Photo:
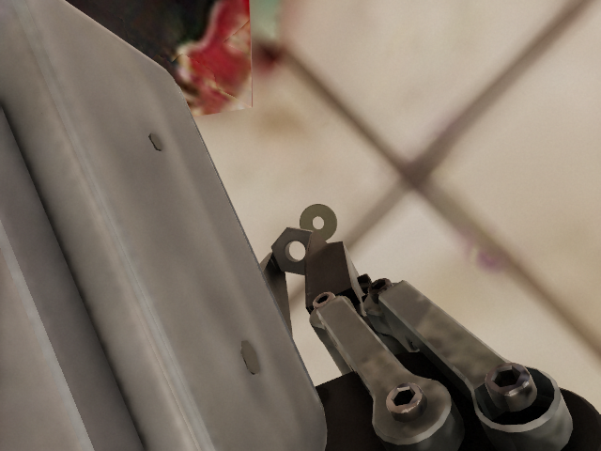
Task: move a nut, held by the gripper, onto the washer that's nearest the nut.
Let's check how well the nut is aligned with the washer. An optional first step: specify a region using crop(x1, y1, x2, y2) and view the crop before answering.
crop(250, 170, 400, 320)
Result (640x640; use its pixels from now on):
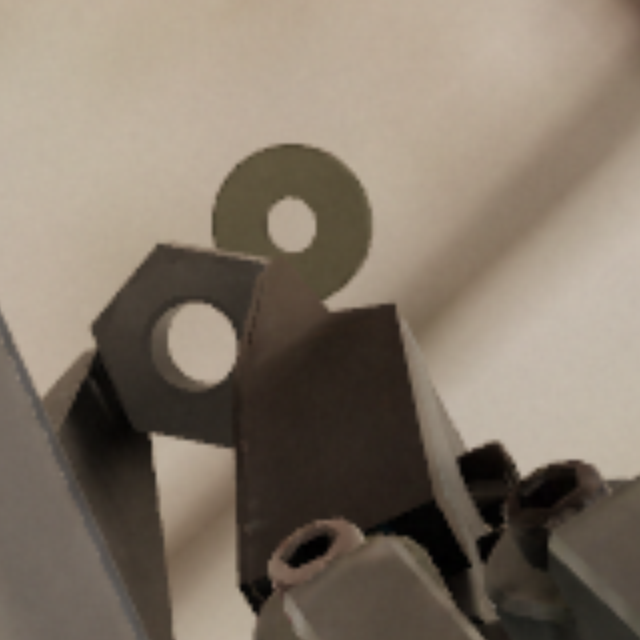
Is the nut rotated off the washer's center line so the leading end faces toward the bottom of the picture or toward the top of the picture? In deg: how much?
Down, 2°
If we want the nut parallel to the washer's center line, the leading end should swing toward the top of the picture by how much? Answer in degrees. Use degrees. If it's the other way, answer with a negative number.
2
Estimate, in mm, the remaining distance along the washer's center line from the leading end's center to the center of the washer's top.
Hard to tell when looking along the axis: roughly 25 to 47 mm. A side view would settle it.
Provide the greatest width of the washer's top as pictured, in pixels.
164 px
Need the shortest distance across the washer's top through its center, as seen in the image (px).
157 px
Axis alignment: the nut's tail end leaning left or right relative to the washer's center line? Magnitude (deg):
Right, 6°
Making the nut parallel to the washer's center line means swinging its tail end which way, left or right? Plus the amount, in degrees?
Left, 6°
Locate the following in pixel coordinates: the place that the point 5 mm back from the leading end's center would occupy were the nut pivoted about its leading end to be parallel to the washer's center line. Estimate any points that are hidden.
[192, 346]
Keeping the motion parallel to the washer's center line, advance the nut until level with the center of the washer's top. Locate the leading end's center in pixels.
[310, 301]
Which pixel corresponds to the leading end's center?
[210, 339]
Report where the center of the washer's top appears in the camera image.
[288, 225]
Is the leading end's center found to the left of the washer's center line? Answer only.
No
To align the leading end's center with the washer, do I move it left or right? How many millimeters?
Left, 2 mm
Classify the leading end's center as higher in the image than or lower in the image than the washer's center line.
Lower
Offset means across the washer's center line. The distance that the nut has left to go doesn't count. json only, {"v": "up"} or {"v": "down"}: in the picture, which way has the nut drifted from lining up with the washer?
{"v": "down"}
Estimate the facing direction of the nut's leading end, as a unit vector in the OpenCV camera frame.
[0.17, -0.02, 0.98]
